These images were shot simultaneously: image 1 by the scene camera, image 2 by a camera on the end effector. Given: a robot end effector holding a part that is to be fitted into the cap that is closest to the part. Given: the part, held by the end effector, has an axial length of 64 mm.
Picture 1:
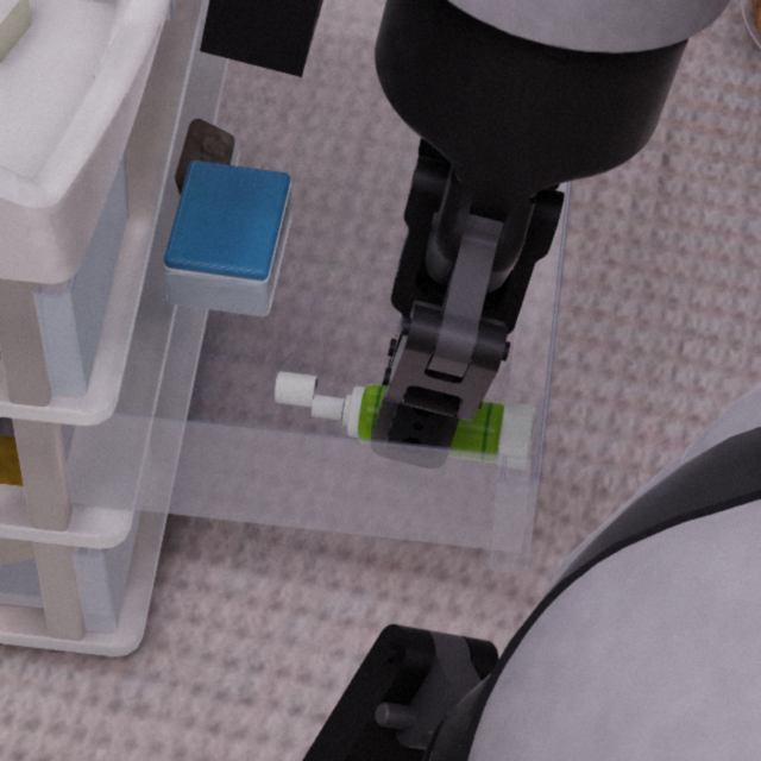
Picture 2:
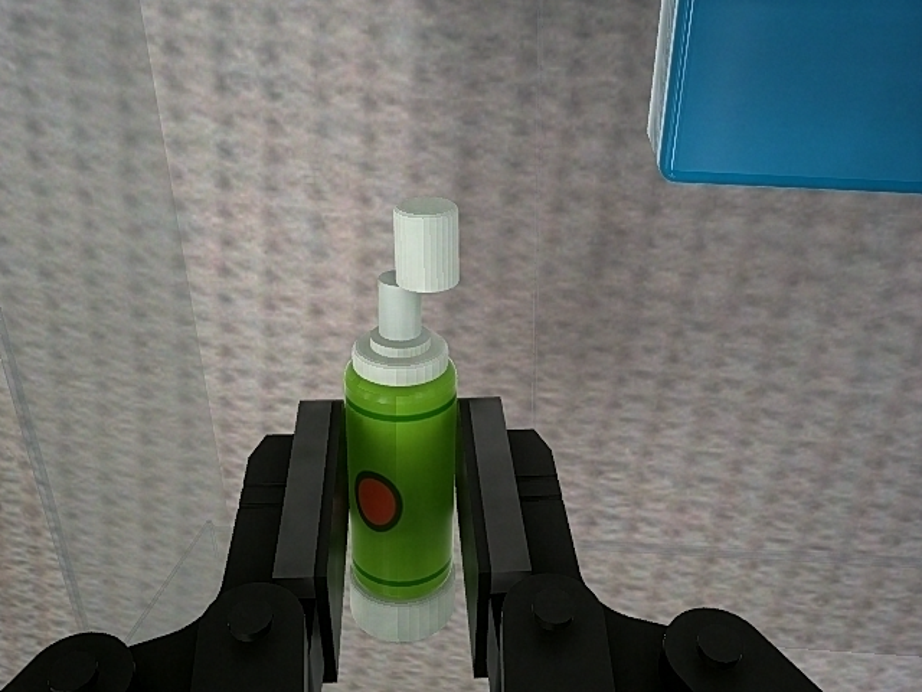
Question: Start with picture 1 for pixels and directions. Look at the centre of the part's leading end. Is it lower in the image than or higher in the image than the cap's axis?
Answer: Lower
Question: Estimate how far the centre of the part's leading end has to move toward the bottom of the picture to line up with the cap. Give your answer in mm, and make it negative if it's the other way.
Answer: -4.0
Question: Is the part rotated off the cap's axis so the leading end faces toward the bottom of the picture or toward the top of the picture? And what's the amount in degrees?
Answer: Up, 1.5 deg
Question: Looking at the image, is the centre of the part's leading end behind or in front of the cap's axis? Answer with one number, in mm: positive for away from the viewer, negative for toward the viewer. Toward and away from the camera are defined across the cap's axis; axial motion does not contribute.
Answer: -1.7
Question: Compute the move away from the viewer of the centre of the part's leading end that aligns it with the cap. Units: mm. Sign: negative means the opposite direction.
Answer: 1.7
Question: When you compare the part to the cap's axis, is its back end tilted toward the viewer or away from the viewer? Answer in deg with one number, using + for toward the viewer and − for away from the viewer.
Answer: 0.7
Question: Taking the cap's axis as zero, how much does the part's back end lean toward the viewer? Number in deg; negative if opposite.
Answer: 0.7
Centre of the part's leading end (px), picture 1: (313, 405)
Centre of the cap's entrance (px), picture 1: (314, 391)
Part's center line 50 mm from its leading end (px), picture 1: (483, 430)
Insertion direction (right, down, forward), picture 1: [-0.99, -0.12, 0.07]
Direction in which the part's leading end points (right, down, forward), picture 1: [-0.99, -0.15, 0.08]
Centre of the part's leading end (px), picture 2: (400, 277)
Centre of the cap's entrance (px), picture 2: (427, 280)
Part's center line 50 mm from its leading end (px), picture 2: (402, 544)
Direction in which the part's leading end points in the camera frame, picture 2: [0.02, -0.89, -0.46]
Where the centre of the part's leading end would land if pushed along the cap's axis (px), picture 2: (400, 276)
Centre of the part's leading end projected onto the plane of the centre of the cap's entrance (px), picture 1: (312, 405)
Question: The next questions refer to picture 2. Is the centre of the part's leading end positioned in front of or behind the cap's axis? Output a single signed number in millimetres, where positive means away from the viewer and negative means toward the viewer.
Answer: 1.6
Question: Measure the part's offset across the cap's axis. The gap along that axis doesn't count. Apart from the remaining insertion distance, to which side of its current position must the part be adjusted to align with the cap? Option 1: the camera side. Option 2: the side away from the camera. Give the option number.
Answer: 1
